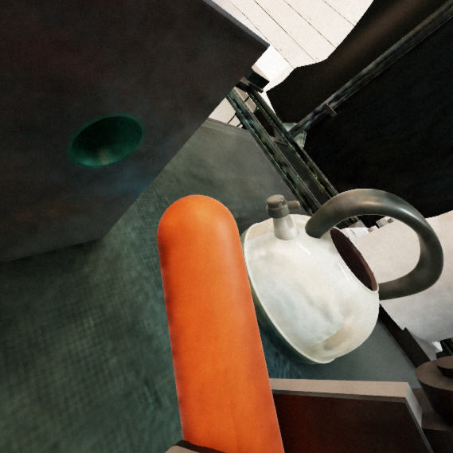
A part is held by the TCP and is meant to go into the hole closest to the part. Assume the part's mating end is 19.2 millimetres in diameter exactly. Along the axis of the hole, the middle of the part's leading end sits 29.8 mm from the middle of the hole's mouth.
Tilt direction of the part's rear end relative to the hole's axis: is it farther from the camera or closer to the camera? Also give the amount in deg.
farther, 7 deg
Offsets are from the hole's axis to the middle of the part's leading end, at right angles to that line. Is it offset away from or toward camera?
Toward
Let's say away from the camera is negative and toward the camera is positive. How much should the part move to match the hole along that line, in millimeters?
-8 mm
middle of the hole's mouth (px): (108, 143)
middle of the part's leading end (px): (190, 195)
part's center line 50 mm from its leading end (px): (231, 441)
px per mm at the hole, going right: 3.3
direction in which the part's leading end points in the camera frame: [-0.15, -0.96, 0.24]
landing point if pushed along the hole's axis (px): (140, 108)
